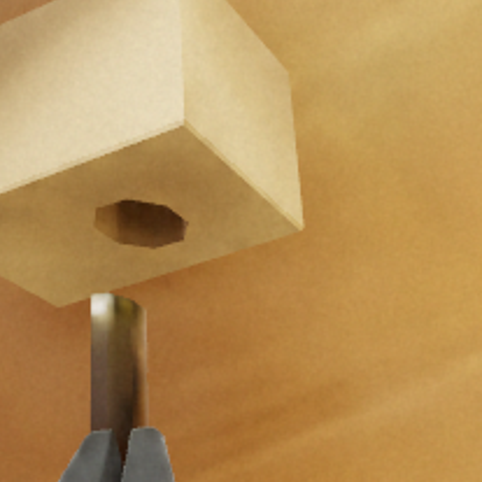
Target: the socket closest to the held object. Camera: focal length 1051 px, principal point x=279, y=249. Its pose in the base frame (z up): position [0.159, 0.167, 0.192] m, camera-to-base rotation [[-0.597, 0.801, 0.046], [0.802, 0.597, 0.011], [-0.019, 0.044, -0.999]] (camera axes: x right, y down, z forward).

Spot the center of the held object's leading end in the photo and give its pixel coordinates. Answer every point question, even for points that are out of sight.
x=118, y=303

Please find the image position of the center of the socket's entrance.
x=141, y=224

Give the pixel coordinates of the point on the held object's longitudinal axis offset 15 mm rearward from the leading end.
x=119, y=404

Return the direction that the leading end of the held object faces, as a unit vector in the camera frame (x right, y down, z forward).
[-0.08, -0.87, 0.49]

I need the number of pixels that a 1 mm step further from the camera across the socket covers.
3.4

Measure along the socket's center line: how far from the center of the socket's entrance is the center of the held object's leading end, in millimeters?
12.3 mm

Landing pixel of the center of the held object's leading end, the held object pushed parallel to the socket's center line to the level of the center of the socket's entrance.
x=118, y=226

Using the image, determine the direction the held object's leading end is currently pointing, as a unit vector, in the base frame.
[-0.62, -0.58, -0.53]

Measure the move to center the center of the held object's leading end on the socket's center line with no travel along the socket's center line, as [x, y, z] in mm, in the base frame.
[-2.1, 2.5, -0.2]

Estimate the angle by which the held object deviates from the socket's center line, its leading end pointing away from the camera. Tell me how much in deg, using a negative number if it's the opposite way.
1
